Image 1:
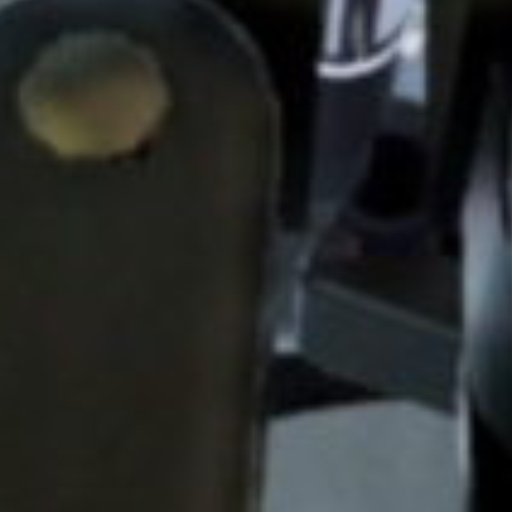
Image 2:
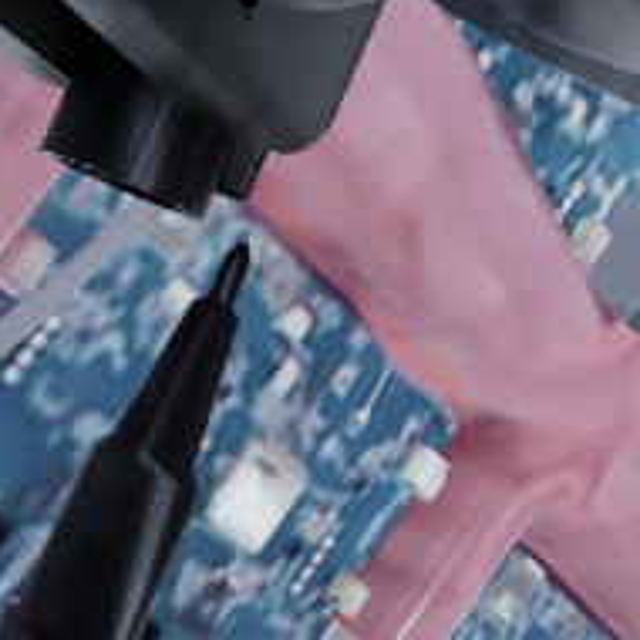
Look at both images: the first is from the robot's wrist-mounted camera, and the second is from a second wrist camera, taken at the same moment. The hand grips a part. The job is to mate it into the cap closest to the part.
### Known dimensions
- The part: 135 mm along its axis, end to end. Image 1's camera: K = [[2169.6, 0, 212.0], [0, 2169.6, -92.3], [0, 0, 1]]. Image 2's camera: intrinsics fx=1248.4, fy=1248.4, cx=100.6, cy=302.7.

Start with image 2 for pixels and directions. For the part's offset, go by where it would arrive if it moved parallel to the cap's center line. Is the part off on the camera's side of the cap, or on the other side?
the other side
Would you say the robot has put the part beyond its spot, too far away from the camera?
Yes
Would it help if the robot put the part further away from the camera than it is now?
No
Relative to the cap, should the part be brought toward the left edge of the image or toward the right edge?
It should be brought toward the left edge.
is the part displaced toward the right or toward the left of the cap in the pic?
toward the right
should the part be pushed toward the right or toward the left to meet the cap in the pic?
toward the left
